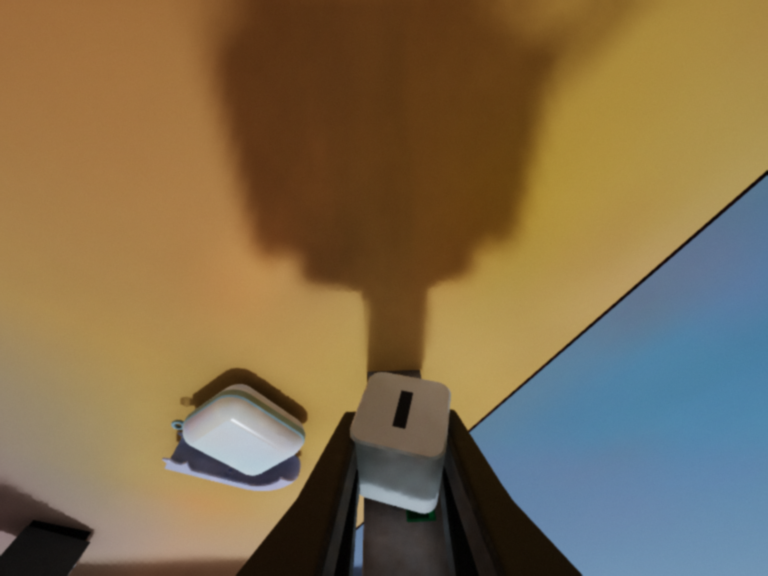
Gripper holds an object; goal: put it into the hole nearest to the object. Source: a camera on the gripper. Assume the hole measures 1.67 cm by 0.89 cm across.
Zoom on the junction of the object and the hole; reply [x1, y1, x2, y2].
[310, 370, 510, 570]
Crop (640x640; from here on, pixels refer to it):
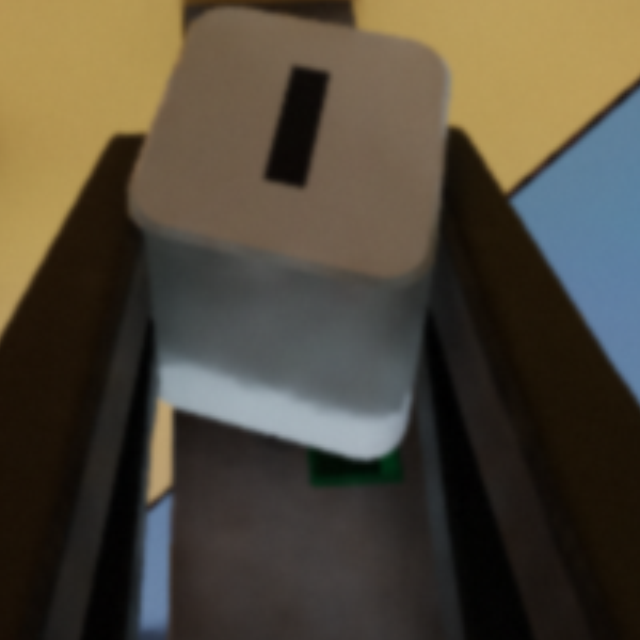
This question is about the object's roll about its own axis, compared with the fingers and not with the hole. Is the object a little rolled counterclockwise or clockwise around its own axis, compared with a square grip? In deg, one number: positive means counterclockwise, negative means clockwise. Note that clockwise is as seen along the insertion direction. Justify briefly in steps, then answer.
Across its leading end, its midline runs from (264, 375) to (310, 388)
Square in the fingers, that would run from (264, 381) to (310, 382)
So it's rolled about 14° clockwise
Answer: -14
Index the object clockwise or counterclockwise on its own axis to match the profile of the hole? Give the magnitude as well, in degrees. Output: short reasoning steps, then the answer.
Across its leading end, its midline runs from (264, 375) to (310, 388)
Matched to the hole, that would run from (264, 382) to (310, 381)
So it's rolled about 17° clockwise
Answer: Counterclockwise, 17°
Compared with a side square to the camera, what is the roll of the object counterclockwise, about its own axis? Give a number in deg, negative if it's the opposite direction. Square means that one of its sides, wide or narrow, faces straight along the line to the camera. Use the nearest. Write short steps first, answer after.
Across its leading end, its midline runs from (264, 375) to (310, 388)
Square to the camera, that would run from (264, 379) to (311, 384)
So it's rolled about 9° clockwise
Answer: -9
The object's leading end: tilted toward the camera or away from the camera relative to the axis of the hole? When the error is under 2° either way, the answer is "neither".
neither
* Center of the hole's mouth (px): (346, 389)
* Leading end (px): (287, 382)
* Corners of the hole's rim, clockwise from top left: (300, 315), (374, 313), (398, 473), (314, 476)
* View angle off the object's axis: 26°
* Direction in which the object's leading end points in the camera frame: [0.00, 0.86, 0.51]
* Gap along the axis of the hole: 1.0 mm
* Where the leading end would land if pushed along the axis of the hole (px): (287, 386)
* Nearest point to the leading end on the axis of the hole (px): (346, 384)
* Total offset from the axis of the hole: 6.6 mm
